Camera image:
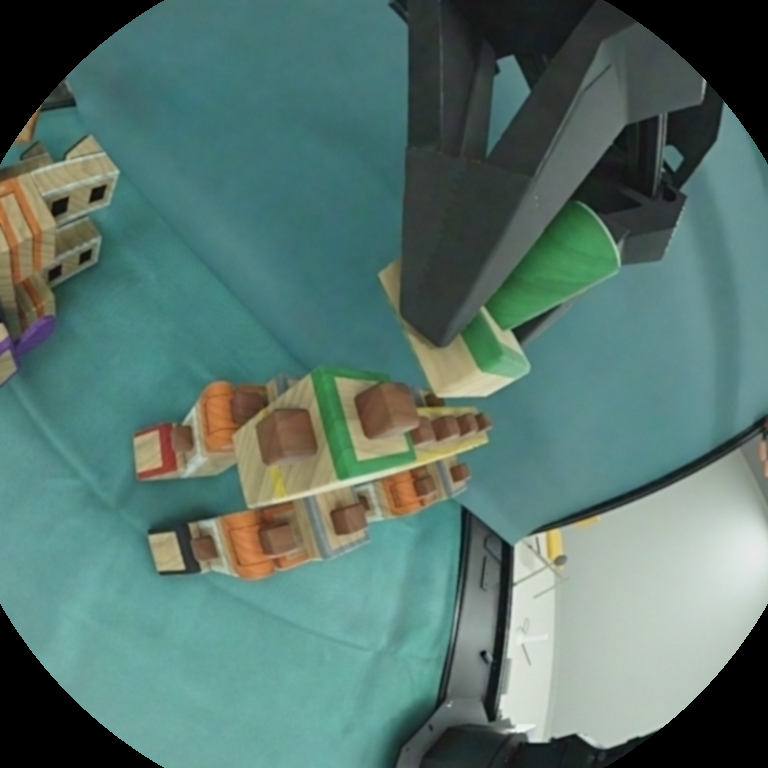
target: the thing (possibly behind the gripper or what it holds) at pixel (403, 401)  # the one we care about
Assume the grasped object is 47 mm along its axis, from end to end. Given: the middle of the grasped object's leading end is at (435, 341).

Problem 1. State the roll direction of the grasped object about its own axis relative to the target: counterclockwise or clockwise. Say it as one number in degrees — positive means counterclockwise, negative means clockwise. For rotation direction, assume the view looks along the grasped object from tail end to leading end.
2

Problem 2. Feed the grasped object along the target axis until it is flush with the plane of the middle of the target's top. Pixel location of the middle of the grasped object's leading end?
(387, 370)

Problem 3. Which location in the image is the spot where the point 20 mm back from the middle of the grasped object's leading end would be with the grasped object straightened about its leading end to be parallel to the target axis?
(505, 300)

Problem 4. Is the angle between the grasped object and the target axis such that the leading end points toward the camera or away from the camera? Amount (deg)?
1° toward

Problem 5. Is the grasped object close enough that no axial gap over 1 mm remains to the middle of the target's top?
no

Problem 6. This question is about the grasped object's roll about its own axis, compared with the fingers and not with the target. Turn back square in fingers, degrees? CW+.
+2°

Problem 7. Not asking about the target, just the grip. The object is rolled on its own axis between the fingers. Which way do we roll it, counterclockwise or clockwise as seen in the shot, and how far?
Clockwise, 2°

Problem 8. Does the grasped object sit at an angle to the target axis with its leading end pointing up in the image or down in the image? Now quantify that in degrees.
3° down

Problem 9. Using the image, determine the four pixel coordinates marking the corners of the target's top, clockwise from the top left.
(382, 379), (409, 382), (423, 422), (397, 425)

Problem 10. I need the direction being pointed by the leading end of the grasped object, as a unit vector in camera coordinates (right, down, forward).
[-0.71, 0.47, 0.52]

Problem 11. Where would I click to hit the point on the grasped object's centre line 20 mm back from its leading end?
(503, 296)

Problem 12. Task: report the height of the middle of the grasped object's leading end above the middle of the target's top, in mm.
16.1

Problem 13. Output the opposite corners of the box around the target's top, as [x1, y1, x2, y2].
[382, 379, 423, 425]

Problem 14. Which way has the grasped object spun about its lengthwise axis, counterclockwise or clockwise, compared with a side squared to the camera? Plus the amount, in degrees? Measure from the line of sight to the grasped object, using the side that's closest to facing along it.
22° clockwise
